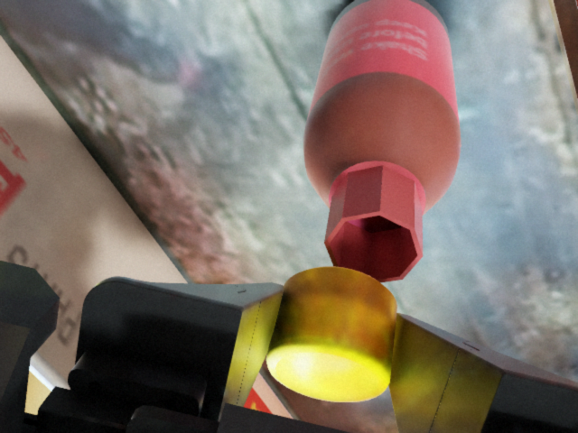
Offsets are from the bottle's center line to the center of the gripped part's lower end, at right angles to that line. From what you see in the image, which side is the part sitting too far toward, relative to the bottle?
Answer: The left
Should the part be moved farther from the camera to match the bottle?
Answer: No
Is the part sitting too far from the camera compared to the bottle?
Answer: Yes
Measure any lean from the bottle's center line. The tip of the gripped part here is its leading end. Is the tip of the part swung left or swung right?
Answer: It's swung right.
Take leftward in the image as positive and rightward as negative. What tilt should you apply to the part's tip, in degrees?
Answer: 3°
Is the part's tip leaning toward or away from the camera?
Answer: It's leaning toward the camera.
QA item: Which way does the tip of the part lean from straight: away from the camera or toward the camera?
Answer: The tip leans 12° toward the camera.
